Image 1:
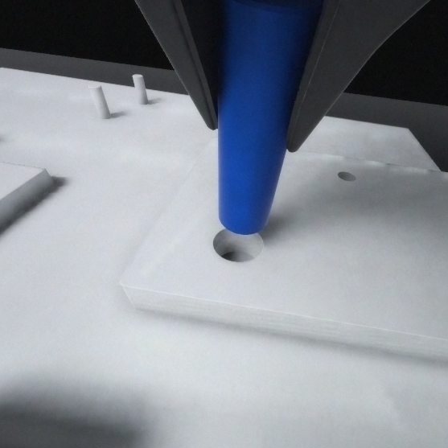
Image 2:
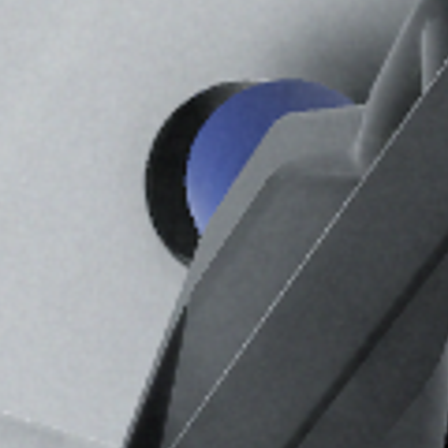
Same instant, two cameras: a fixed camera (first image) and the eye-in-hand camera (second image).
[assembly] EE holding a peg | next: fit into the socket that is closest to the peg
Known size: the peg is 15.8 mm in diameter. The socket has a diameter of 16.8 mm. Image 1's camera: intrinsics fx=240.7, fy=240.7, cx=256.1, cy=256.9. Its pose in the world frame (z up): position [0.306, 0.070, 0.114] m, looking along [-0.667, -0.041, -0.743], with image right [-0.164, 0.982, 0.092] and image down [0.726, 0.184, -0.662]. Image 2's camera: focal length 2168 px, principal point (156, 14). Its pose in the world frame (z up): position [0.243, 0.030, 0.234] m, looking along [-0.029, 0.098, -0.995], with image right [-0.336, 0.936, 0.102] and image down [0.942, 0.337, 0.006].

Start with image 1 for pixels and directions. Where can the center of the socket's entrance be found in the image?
(238, 242)
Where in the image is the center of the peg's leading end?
(243, 215)
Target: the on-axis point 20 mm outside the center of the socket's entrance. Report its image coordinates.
(241, 192)
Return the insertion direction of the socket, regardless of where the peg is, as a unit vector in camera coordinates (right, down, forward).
[-0.09, 0.66, 0.74]
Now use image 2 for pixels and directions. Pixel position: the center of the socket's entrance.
(248, 183)
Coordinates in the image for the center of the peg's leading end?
(285, 176)
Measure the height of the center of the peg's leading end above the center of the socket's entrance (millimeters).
11 mm
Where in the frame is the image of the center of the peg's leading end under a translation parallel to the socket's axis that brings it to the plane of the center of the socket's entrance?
(264, 166)
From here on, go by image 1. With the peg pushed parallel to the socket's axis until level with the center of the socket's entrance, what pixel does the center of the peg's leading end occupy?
(241, 239)
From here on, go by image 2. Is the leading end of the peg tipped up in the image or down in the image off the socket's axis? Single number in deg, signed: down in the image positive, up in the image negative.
-10
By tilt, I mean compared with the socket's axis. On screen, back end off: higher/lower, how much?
Lower, 10°
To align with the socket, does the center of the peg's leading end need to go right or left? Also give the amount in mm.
left, 1 mm
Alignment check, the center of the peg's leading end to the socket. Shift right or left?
left
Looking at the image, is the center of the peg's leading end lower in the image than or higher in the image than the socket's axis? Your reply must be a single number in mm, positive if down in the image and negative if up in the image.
-1
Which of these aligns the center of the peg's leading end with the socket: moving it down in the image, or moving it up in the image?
down
